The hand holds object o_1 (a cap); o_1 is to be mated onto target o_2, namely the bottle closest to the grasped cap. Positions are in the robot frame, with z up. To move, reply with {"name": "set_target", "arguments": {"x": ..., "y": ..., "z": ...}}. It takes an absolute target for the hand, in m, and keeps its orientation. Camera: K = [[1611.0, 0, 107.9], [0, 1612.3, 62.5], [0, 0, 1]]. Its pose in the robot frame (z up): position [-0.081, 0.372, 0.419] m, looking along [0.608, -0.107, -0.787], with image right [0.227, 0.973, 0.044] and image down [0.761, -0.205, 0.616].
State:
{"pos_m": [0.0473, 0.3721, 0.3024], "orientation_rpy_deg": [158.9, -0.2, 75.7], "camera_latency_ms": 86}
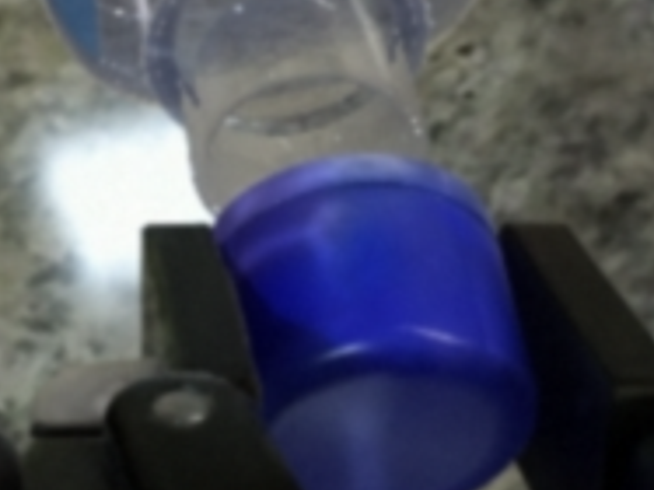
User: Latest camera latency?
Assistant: 86 ms
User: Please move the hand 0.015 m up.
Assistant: {"name": "set_target", "arguments": {"x": 0.0473, "y": 0.3721, "z": 0.3174}}
